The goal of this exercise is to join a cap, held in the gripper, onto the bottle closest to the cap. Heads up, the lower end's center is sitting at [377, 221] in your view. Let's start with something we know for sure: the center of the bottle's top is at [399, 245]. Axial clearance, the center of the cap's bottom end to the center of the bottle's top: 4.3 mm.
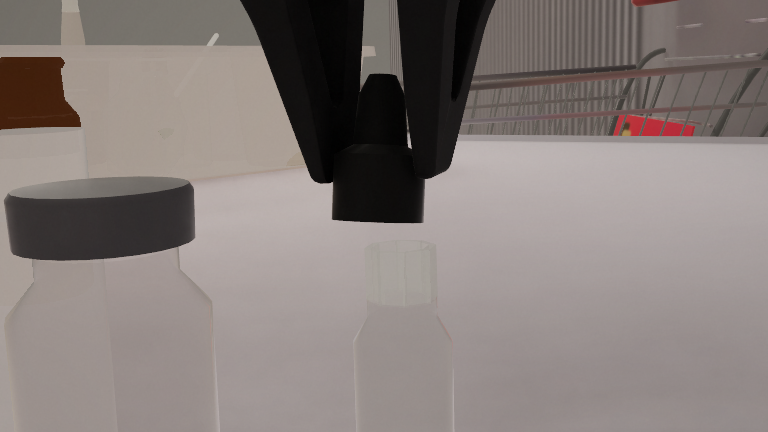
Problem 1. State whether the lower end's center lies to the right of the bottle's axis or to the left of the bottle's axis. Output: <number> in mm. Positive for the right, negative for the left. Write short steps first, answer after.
Lower end at [377, 221], bottle at [399, 245]
Gap along the axis ≈ 4.3 mm
Pushed straight on, it lands at [378, 242]
Its miss has a component of 21.7 px to the left
Scale that way ≈ 5.04 px/mm
Offset = 21.7 / 5.04 = 4.3 mm
Answer: -4.3
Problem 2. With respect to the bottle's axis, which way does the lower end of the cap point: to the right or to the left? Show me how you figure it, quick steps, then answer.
Lower end at [377, 221]
20 mm back along its center line: [379, 121]
If it were straight, that would be at [374, 121]
The difference has a component of 5.1 px to the right
At about 5.06 px/mm, that's 5.1 / 5.06 = 1.0 mm
Its top leans asin(1.0 / 20) = 3° that way, so its lower end points to the left
Answer: Left
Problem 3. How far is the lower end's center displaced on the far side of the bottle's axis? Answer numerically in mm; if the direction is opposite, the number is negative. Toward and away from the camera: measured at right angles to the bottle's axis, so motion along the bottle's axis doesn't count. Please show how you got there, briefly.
Lower end at [377, 221], bottle at [399, 245]
Gap along the axis ≈ 4.3 mm
Pushed straight on, it lands at [378, 242]
Its miss has a component of 3.7 px further from the camera
Scale that way ≈ 0.97 px/mm
Offset = 3.7 / 0.97 = 3.8 mm
Answer: +3.8
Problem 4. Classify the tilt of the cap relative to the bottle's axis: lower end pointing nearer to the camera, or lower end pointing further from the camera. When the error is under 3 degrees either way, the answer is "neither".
Nearer
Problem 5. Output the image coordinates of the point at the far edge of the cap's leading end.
[377, 220]
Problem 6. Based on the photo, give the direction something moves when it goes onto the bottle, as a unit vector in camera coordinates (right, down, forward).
[0.03, 0.99, 0.16]
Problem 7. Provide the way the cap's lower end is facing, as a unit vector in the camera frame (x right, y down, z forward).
[-0.02, 1.00, 0.02]
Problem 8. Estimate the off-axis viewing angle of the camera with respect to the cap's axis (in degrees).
88 degrees
